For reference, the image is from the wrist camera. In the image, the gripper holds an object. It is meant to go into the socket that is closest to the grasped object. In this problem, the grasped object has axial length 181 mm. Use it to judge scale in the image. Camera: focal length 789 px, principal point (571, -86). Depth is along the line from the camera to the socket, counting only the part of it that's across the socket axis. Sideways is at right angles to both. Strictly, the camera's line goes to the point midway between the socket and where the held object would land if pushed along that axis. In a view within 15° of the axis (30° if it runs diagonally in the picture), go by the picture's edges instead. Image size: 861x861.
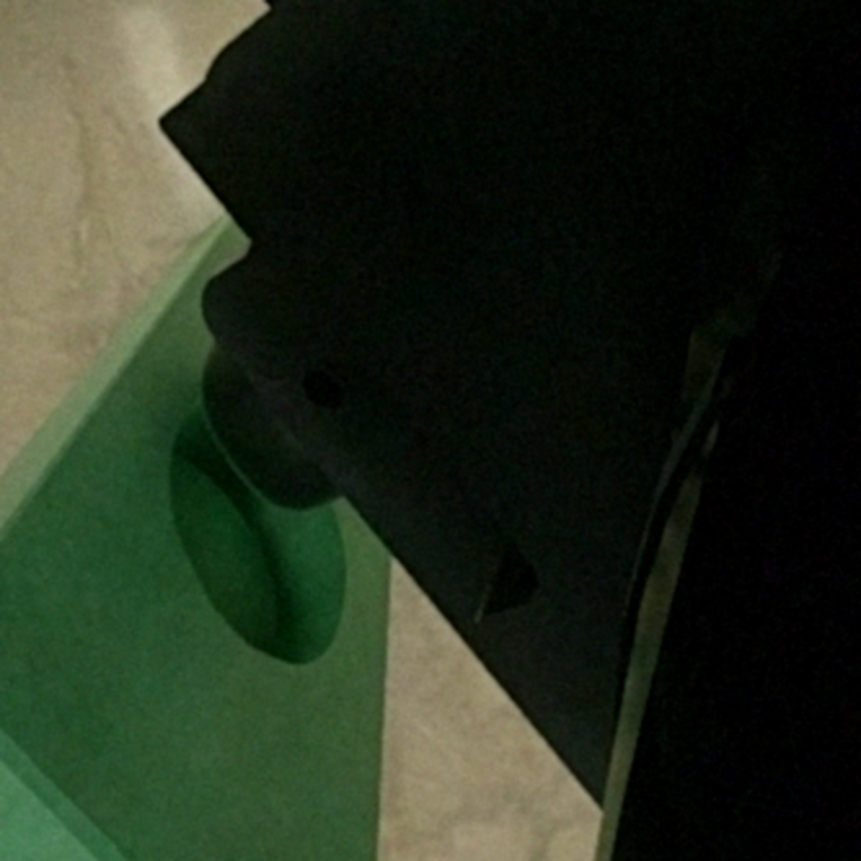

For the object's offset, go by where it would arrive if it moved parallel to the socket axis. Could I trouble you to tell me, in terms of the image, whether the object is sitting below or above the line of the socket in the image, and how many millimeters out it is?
Above, 8.8 mm
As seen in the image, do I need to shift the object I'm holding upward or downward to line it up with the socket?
downward
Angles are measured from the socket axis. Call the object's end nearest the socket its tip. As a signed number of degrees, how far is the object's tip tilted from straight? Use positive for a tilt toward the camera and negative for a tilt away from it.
+6°
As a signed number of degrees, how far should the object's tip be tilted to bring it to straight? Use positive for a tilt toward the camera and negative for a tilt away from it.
-6°
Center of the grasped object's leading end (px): (241, 438)
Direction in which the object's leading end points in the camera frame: [-0.76, 0.59, -0.28]
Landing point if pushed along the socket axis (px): (228, 450)
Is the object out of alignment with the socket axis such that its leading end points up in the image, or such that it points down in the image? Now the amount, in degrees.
0°
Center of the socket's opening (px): (263, 513)
